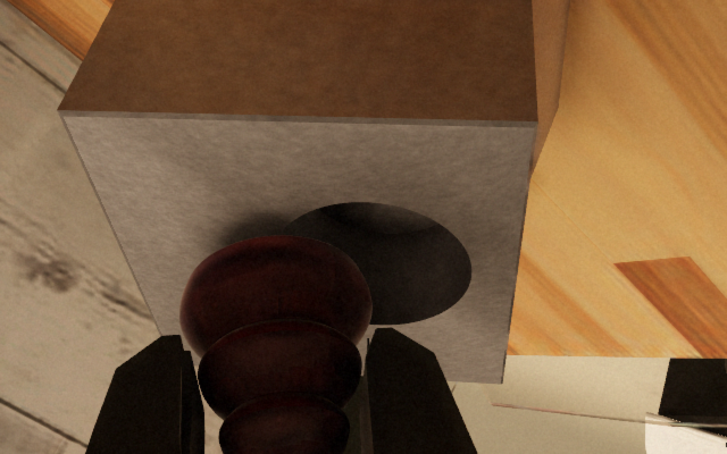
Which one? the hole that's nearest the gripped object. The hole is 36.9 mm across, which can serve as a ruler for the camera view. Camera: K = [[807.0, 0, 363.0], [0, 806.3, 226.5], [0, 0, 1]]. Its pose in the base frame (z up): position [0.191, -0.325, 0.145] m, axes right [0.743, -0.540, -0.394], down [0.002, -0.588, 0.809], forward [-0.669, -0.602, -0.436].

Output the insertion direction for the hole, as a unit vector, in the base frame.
[-0.36, 0.00, -0.93]
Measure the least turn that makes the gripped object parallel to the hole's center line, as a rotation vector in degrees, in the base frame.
[-8, -10, 3]
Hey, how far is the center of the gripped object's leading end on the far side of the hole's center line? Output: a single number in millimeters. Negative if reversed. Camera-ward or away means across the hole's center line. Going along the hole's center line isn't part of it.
4
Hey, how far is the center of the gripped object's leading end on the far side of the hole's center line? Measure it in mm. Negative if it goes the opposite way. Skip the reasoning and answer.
4
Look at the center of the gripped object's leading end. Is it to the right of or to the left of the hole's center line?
left
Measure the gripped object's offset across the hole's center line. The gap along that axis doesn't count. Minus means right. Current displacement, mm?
17 mm
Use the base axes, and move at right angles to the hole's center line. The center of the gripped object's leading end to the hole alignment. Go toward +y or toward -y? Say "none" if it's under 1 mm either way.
-y
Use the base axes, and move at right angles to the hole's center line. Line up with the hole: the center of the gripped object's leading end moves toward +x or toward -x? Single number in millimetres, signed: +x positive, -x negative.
15
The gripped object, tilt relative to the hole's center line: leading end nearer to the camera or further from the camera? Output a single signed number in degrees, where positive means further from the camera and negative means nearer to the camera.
-0.4
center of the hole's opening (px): (371, 269)
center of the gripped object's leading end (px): (274, 279)
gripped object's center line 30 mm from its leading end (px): (284, 430)
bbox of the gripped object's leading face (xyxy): [191, 228, 355, 322]
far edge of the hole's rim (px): (358, 322)
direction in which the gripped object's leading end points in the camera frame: [-0.12, -0.78, 0.61]
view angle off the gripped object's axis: 55.1°
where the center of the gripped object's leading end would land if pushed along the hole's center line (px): (277, 265)
